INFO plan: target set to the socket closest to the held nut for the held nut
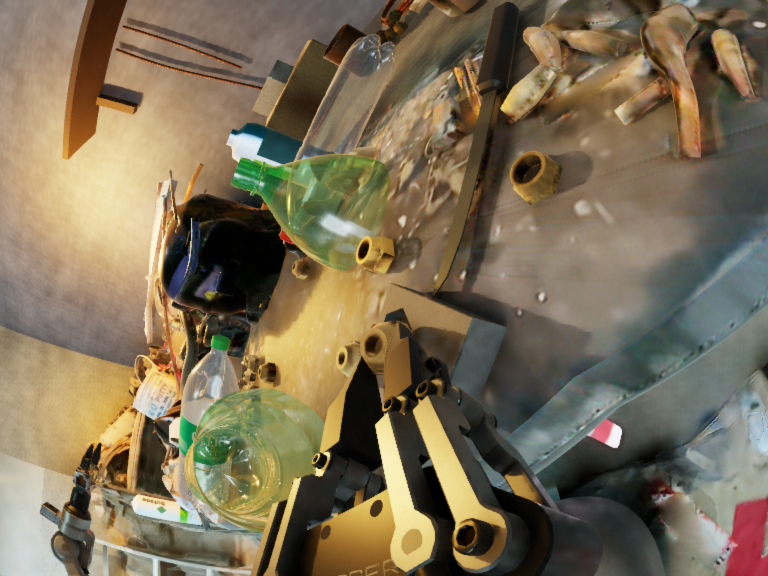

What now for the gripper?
Tilt the held nut's tail end 18 degrees farther from the camera, pivoting on its leading end. Move the held nut 8 mm up in the image and 11 mm farther from the camera. Then guide it straight in.
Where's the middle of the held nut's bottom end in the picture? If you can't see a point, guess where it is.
[396, 350]
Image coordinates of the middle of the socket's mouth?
[393, 334]
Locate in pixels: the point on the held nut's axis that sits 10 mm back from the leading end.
[384, 347]
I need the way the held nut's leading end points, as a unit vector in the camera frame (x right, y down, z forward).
[0.60, 0.26, 0.76]
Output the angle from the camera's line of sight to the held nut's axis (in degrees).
36
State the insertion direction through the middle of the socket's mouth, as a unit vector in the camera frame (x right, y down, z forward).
[0.82, 0.24, 0.52]
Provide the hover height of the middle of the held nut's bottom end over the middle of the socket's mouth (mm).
4
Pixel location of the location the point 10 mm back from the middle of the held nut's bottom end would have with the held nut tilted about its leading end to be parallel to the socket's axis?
[379, 347]
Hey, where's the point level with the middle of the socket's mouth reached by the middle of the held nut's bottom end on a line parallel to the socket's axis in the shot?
[403, 351]
